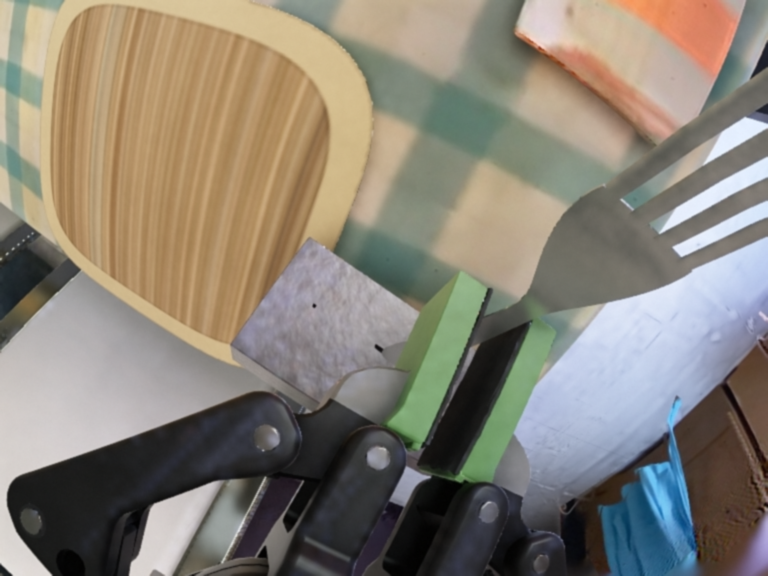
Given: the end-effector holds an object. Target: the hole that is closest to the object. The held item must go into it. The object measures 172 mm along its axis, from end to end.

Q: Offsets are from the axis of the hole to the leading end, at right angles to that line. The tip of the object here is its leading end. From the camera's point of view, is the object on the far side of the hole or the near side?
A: The near side
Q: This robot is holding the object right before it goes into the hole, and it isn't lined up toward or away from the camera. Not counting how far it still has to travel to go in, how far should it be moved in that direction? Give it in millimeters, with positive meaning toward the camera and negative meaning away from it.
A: -1.8 mm
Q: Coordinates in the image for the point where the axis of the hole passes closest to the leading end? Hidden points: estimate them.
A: [391, 354]
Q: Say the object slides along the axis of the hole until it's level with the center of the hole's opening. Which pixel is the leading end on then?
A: [388, 363]
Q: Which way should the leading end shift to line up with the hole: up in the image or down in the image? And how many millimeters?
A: Up, 3.2 mm
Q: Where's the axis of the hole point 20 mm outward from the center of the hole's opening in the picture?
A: [406, 347]
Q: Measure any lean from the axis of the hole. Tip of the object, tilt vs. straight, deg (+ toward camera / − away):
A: -5°
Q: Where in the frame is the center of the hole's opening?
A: [389, 355]
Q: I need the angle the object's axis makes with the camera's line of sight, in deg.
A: 17 degrees
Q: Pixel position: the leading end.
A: [391, 362]
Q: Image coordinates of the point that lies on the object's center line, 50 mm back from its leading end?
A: [432, 343]
